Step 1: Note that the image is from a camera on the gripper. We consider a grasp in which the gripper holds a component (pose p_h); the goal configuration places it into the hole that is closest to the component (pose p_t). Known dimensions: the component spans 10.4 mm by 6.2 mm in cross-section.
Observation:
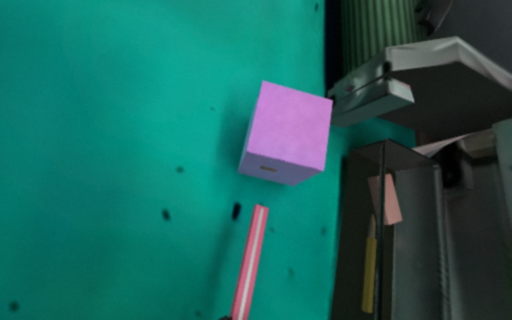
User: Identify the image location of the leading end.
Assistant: [261, 206]
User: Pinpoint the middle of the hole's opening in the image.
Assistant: [268, 169]
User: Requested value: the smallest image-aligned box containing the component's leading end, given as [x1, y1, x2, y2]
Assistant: [253, 203, 269, 209]
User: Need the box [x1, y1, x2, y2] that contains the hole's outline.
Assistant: [260, 166, 276, 171]
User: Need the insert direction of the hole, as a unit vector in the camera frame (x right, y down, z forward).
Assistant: [0.20, -0.93, 0.30]
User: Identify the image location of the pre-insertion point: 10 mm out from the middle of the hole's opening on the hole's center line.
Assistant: [265, 181]
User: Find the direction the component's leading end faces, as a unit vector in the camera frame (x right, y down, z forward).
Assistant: [0.20, -0.84, 0.51]
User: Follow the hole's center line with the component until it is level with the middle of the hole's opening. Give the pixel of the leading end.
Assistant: [268, 169]
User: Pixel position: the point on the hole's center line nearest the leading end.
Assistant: [260, 206]
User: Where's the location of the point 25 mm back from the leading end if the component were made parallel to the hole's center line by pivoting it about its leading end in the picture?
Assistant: [254, 241]
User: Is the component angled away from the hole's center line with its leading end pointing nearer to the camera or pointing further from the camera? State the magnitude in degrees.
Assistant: 13° further
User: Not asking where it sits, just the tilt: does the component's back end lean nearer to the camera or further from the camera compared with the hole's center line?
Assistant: Nearer
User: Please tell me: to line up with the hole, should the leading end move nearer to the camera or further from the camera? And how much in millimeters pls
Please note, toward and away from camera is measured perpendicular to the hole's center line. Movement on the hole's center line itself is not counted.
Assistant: Hard to tell from this view: somewhere between 7.0 mm nearer and 6.0 mm further. A closer look or another angle would help.
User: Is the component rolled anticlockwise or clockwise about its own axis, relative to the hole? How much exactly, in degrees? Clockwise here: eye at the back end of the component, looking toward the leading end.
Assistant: Unclear from this view: somewhere between 26° clockwise and 7° anticlockwise. A closer look or another angle would help.
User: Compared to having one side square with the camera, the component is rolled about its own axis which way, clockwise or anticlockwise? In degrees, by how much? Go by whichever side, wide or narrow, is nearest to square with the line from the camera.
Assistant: Hard to tell from this view: probably between 21° clockwise and 12° anticlockwise. I'd look again from closer, or from another side.
